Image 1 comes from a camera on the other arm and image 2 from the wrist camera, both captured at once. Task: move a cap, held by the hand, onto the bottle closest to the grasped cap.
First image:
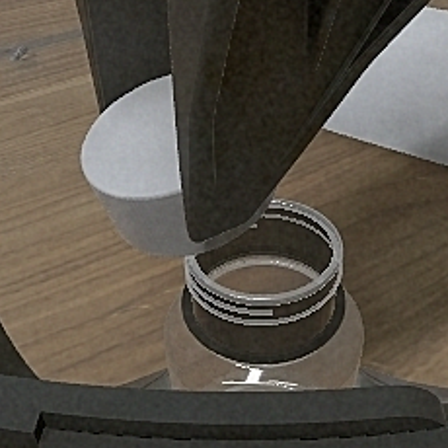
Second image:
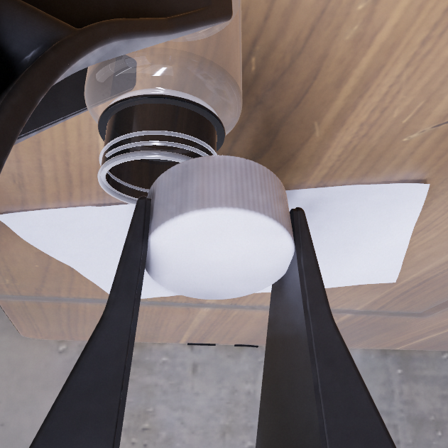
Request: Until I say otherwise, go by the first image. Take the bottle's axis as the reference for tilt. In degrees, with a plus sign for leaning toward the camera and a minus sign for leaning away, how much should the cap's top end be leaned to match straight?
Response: -9°

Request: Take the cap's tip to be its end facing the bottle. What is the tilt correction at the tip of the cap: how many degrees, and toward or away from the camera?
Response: 9° toward the camera

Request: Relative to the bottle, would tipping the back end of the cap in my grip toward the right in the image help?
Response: Yes

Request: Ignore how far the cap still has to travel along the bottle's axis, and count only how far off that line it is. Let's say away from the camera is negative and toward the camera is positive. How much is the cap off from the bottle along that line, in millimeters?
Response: -9.0 mm

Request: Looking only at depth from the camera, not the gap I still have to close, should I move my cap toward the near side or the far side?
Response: Toward the near side.

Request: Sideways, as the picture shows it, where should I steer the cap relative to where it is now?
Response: Further right
